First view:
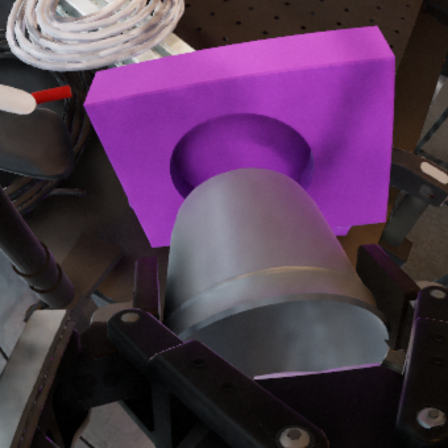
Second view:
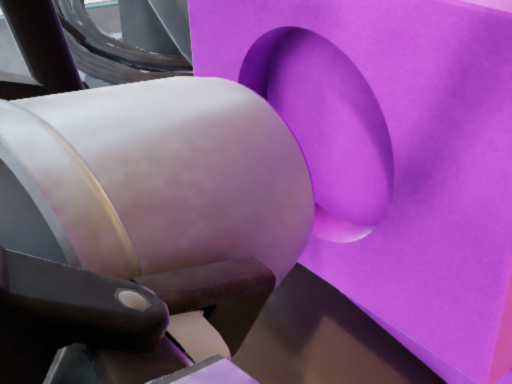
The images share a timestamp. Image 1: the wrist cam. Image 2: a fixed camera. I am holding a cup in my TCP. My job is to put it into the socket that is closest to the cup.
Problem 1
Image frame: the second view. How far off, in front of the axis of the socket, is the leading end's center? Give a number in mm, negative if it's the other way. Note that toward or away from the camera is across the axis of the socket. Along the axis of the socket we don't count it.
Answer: -2.0
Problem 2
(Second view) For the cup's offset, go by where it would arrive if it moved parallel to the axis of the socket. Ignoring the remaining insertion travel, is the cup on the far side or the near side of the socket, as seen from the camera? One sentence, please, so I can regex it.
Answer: It is on the far side.
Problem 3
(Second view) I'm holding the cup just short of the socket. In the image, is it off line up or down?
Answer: down
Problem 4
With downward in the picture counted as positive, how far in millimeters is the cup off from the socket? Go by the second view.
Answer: +2.2 mm
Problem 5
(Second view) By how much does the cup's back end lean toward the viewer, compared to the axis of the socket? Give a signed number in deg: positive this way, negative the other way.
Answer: 10
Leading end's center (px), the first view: [243, 220]
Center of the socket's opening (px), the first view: [242, 171]
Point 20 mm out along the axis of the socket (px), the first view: [242, 204]
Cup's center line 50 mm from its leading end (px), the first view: [265, 317]
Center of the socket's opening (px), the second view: [306, 138]
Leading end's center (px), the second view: [234, 178]
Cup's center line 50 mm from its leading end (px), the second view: [82, 250]
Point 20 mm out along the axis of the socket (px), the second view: [253, 161]
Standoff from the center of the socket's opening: 26.7 mm
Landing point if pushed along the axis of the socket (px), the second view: [305, 147]
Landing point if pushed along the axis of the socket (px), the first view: [242, 176]
